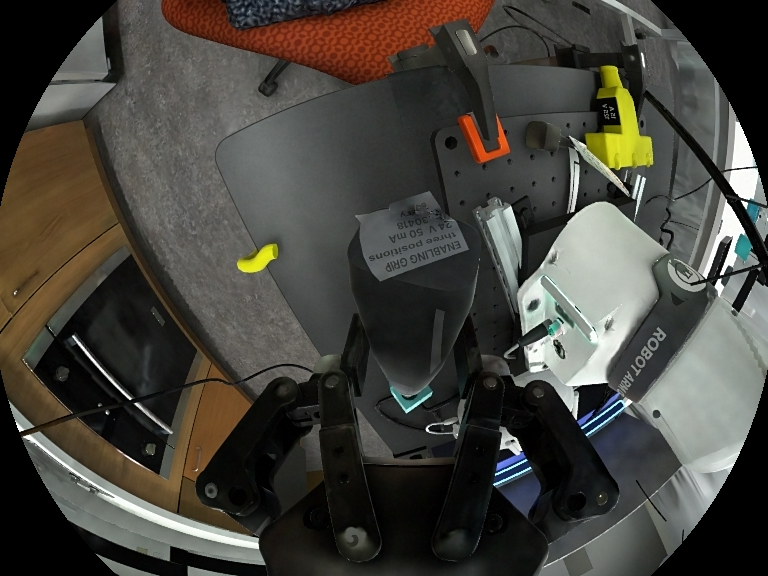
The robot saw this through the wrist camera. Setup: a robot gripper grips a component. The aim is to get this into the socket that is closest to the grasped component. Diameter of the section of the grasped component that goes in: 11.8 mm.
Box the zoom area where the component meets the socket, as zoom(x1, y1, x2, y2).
zoom(370, 340, 470, 440)
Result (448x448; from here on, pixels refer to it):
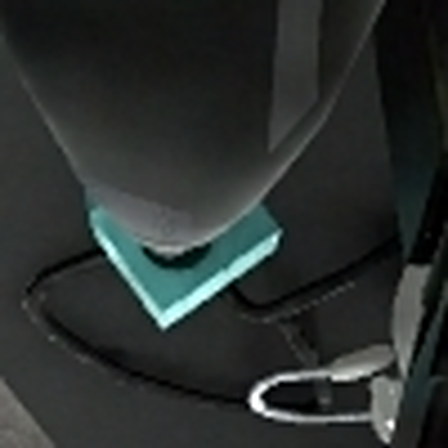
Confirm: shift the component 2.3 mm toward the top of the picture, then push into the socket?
Yes. It's already straight, so go ahead.
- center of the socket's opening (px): [176, 234]
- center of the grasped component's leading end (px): [168, 236]
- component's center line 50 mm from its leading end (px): [172, 179]
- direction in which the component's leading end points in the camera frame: [0.06, 0.57, 0.82]
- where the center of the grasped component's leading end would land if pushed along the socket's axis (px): [168, 244]
